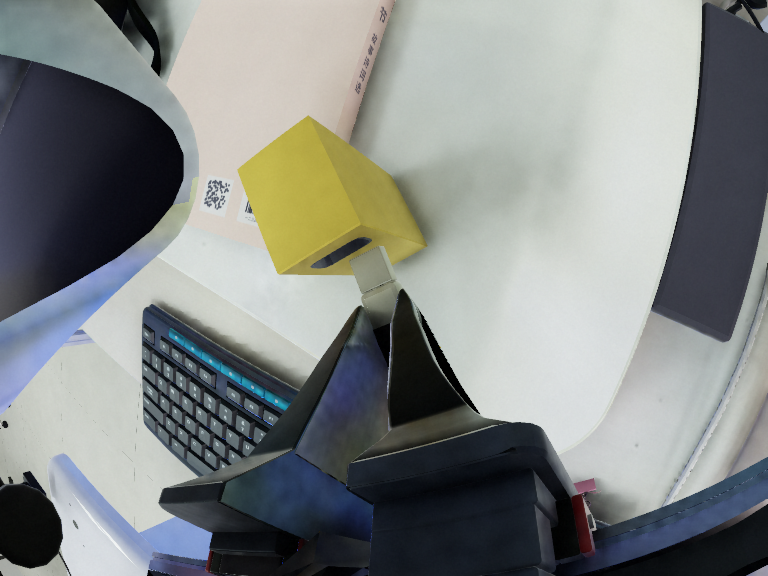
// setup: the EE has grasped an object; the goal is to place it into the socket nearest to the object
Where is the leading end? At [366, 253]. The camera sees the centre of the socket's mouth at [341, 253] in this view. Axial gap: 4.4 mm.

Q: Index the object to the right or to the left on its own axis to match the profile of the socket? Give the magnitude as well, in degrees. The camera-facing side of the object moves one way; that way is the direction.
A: Right, 4°
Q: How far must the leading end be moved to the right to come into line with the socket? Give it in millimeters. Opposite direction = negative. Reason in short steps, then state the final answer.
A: Leading end at [366, 253], socket at [341, 253]
Gap along the axis ≈ 4.4 mm
Pushed straight in, it lands at [360, 241]
Its miss has a component of 22.5 px to the right
Scale that way ≈ 2.99 px/mm
Offset = 22.5 / 2.99 = 7.5 mm
Final answer: -7.5
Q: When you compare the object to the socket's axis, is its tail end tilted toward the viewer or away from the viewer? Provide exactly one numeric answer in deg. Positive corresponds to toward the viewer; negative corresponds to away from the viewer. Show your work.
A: If it were straight, the object would be seen about 77° from end-on
It's seen about 78° from end-on
Its tail end leans 78 - 77 = 1° away from the viewer, so its leading end points toward the viewer
Final answer: -1
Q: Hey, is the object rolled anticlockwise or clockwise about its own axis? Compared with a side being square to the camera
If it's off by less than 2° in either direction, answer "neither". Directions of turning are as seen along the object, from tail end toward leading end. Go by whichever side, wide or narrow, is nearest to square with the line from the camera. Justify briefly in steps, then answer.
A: Across its leading end, its midline runs from [351, 260] to [381, 245]
Square to the camera, that would run from [349, 259] to [383, 246]
So it's rolled about 23° anticlockwise
Final answer: Anticlockwise
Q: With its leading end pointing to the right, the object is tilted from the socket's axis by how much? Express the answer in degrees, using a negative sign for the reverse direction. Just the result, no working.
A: 4
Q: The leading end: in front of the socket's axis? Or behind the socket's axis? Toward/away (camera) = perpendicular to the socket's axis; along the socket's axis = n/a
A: In front
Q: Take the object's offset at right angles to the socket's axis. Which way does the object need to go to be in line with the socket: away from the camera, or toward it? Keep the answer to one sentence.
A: It needs to go away from the camera.
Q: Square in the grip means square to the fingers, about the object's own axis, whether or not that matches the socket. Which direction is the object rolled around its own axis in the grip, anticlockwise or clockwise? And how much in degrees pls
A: Anticlockwise, 1°
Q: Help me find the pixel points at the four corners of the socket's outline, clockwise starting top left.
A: [309, 266], [357, 237], [372, 241], [327, 267]
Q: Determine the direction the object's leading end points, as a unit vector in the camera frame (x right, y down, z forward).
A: [-0.36, -0.92, 0.11]
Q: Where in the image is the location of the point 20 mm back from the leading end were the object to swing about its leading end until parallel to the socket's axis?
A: [392, 308]
